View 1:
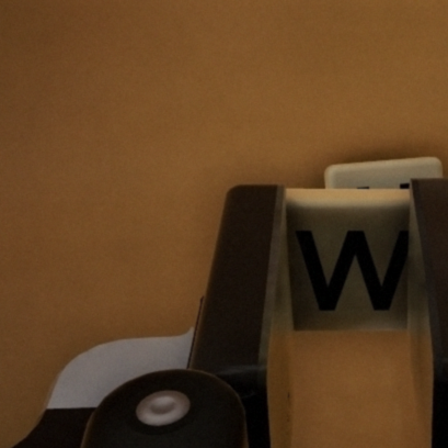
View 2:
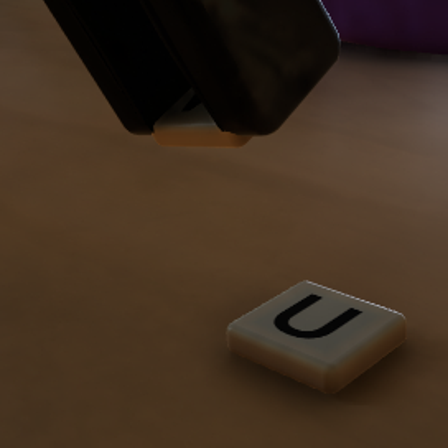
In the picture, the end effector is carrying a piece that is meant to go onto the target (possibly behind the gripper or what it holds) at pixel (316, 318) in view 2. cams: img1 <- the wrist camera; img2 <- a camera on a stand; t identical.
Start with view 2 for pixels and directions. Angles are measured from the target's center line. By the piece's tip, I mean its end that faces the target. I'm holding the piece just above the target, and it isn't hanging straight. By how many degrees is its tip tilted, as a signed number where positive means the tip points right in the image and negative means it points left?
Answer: 23°
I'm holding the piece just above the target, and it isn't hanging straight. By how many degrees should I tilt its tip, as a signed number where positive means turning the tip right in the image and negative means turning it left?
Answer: -23°
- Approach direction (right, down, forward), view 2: [0.06, 0.98, 0.18]
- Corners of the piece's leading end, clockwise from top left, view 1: (274, 185), (429, 186), (422, 315), (278, 316)
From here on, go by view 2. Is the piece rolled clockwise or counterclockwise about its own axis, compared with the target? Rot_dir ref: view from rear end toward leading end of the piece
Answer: Clockwise
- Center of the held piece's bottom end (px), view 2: (237, 110)
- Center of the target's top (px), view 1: (390, 220)
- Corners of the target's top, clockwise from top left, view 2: (221, 324), (304, 276), (411, 313), (331, 370)
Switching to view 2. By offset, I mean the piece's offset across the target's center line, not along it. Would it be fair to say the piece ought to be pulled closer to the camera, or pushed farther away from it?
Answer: pulled
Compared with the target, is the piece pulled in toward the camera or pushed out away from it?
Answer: Pushed out
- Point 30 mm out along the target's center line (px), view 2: (309, 112)
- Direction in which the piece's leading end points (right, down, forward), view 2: [0.46, 0.85, 0.27]
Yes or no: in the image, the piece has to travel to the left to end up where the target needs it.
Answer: No
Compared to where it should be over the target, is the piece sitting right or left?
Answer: left
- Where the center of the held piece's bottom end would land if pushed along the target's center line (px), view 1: (312, 231)
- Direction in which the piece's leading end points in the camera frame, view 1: [-0.05, -0.48, 0.88]
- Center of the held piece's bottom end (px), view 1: (351, 253)
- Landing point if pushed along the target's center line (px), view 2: (246, 294)
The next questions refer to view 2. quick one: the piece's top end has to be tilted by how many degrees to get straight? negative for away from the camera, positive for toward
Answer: -9°
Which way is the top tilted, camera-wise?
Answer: Toward the camera.
